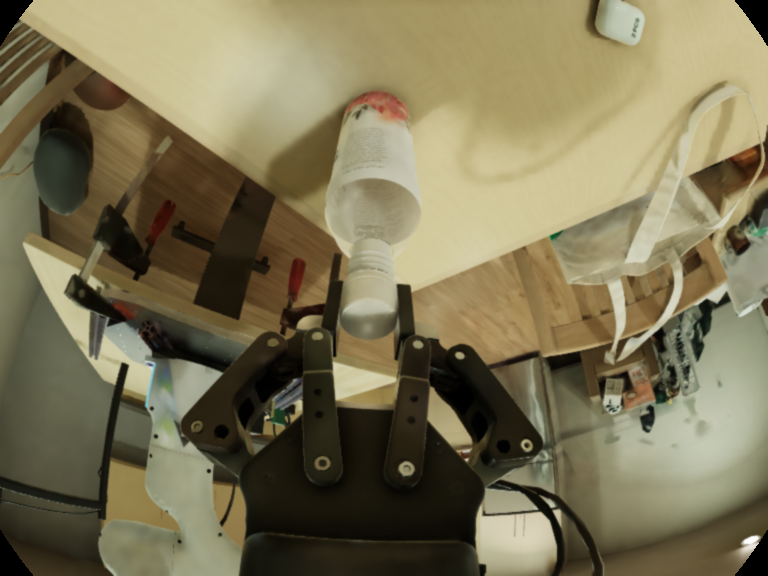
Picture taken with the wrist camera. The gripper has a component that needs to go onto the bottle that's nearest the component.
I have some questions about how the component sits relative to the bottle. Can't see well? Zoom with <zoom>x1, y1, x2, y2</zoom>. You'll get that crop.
<zoom>300, 240, 420, 360</zoom>
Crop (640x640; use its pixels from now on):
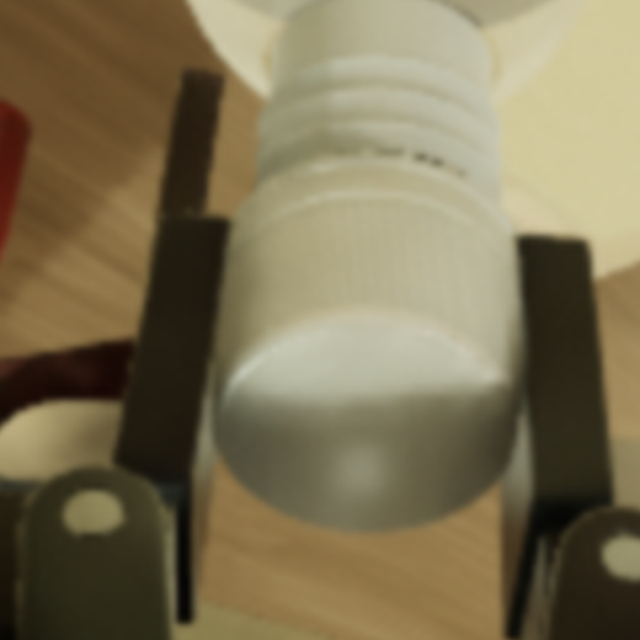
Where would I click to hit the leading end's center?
(372, 276)
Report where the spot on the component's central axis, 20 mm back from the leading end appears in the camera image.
(365, 409)
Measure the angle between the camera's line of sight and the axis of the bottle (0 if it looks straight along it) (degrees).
56°
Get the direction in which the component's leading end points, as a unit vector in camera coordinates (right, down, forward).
[0.00, -0.62, 0.78]
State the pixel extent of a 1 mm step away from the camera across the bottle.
5.3
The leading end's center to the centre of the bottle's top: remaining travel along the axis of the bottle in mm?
6.8 mm
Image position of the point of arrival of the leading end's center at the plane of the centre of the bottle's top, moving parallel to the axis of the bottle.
(373, 223)
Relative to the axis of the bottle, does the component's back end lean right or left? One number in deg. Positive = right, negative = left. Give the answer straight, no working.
-1
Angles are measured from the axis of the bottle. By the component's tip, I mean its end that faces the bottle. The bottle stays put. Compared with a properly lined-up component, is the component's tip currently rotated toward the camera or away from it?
The tip is rotated 18° away from the camera.
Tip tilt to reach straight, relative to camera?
18° toward the camera.
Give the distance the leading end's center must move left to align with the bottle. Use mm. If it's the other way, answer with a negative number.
-0.3
